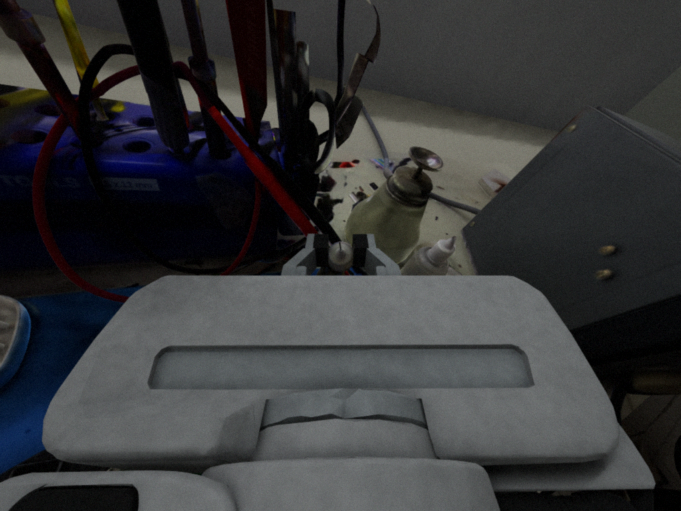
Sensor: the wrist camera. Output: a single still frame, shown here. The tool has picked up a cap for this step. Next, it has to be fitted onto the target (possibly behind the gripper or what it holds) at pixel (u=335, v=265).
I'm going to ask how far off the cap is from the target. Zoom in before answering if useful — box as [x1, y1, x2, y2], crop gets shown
[300, 210, 400, 310]
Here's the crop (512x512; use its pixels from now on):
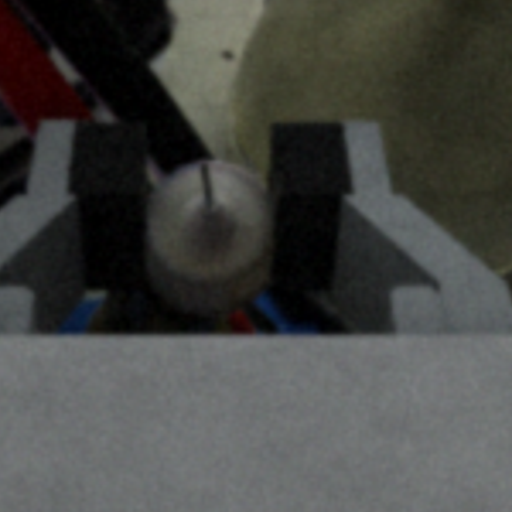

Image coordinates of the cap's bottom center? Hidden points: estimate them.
[209, 249]

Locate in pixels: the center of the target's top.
[184, 285]

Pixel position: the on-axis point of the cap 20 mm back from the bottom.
[210, 202]

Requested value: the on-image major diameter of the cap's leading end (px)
139

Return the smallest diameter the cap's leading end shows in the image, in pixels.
133

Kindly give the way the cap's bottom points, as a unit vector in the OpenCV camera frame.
[-0.01, 0.30, 0.95]

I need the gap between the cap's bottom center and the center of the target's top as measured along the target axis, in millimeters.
5

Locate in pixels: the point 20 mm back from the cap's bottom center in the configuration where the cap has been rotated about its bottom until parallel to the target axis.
[250, 159]

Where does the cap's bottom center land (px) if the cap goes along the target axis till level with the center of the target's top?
[200, 268]

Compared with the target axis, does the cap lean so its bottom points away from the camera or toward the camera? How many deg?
24° away

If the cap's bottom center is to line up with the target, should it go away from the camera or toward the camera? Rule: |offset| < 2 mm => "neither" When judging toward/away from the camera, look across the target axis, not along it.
Toward

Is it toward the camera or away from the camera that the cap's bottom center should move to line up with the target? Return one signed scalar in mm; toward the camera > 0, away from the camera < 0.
4

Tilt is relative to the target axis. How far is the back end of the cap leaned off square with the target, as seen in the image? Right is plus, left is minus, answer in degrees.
-7°
